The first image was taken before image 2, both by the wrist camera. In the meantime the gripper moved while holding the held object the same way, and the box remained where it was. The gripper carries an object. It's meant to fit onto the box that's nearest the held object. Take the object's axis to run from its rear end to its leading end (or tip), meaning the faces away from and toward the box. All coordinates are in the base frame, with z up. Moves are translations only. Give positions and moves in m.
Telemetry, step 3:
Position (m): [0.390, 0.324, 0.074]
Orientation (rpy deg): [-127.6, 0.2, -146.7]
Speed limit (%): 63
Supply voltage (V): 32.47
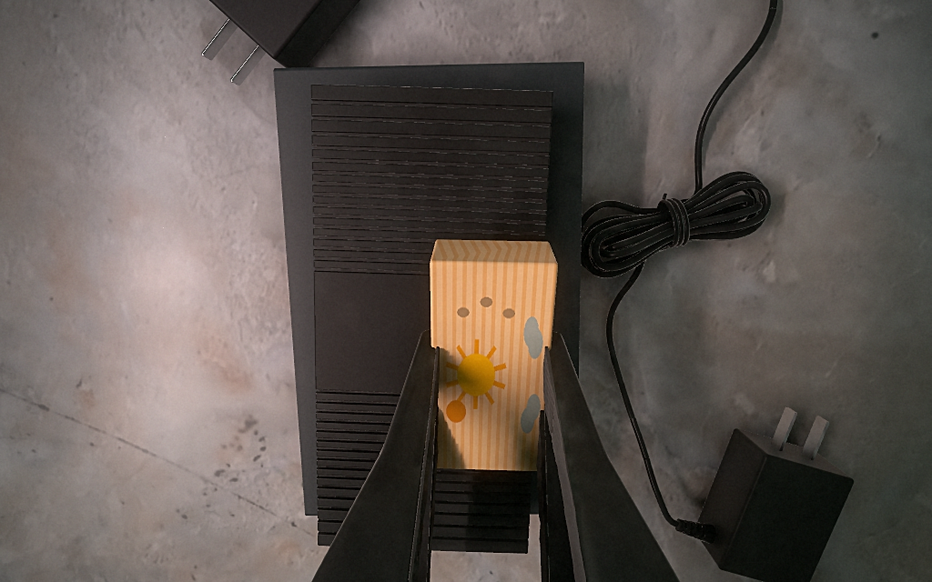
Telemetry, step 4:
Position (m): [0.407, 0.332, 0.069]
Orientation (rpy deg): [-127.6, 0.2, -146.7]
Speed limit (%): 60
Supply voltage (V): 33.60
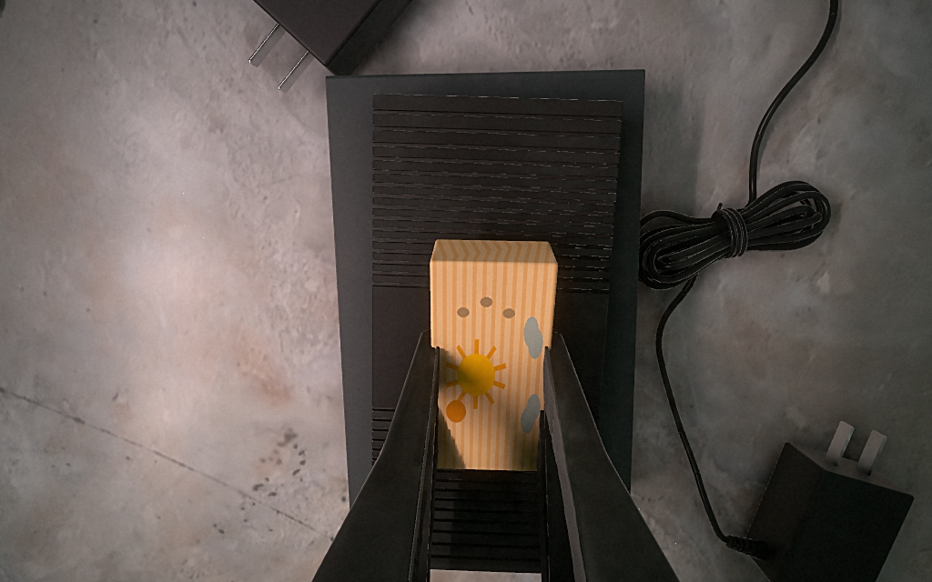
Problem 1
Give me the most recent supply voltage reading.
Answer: 33.60 V

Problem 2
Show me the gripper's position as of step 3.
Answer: [0.390, 0.324, 0.074]

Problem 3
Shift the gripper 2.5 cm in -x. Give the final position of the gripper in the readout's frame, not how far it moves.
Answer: [0.382, 0.332, 0.069]
